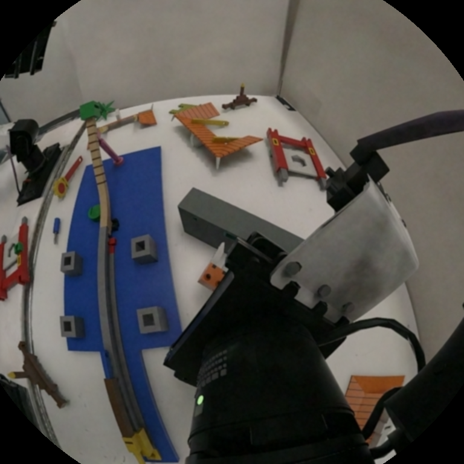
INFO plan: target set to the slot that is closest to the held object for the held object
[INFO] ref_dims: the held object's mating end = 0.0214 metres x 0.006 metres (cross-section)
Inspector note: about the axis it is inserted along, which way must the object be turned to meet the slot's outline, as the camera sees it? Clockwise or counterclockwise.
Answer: counterclockwise
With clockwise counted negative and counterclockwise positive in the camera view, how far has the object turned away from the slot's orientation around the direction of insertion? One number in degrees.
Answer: -16°
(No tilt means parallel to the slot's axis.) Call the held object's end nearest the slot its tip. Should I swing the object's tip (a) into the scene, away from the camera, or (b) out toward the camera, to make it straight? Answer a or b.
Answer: b
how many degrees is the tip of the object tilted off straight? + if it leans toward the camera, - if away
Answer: -6°
